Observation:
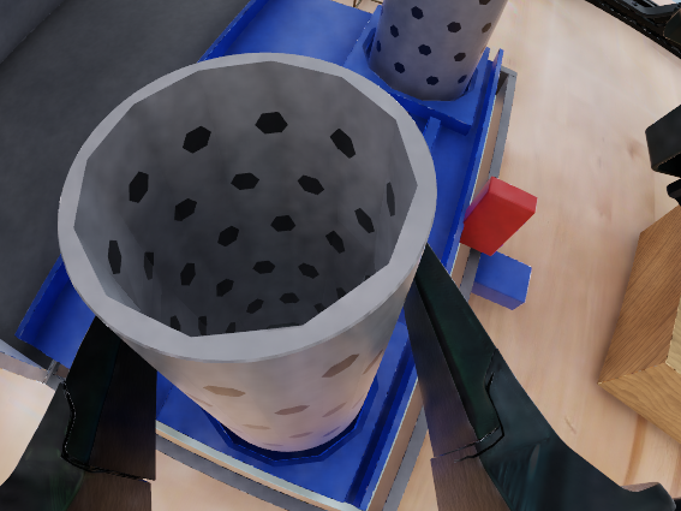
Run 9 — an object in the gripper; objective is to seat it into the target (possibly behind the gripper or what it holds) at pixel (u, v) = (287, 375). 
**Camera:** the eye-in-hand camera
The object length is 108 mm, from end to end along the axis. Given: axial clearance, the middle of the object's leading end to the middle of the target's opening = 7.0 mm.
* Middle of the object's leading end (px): [287, 370]
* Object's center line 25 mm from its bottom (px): [281, 348]
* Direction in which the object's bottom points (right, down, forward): [0.03, 0.51, 0.86]
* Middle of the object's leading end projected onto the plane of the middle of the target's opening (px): [286, 373]
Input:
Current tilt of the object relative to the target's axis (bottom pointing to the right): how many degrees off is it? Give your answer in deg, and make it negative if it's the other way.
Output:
6
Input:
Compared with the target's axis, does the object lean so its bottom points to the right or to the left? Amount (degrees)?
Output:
6° right
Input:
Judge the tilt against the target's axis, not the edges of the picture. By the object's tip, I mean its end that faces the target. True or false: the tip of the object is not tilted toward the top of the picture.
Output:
True
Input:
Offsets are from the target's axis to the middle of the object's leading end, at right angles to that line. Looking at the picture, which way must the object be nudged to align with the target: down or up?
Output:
Down
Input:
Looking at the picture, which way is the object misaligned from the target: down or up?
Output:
Up
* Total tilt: 9°
